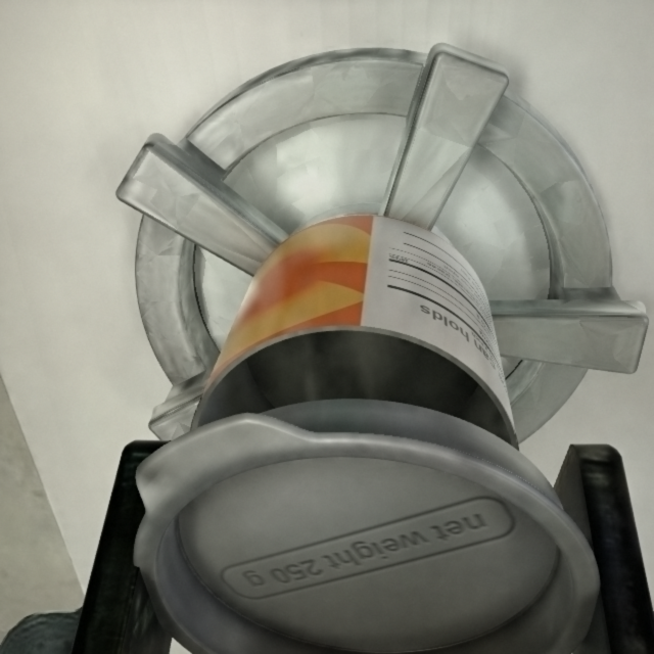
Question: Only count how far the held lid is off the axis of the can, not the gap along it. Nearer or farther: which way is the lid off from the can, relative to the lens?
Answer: Nearer

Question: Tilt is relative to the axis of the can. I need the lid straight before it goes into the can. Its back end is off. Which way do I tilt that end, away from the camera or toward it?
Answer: Toward the camera.

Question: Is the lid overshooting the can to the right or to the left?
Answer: right
